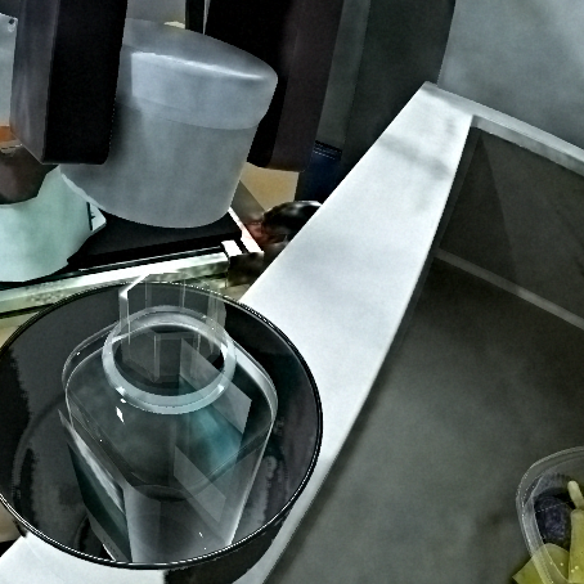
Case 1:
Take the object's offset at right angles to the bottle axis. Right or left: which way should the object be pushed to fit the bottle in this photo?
It should be pushed to the right.
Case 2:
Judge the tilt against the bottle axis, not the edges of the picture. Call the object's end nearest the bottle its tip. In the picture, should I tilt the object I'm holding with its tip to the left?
No
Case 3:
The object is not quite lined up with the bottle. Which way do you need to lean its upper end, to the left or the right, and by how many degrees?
To the left, 14°
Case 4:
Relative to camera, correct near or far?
Far
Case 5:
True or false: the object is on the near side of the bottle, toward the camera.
True
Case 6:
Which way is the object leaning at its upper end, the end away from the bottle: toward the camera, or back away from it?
Back away from it
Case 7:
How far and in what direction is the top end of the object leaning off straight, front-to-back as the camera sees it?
2° away from the camera
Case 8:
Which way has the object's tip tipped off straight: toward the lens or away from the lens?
Toward the lens, by 2°.
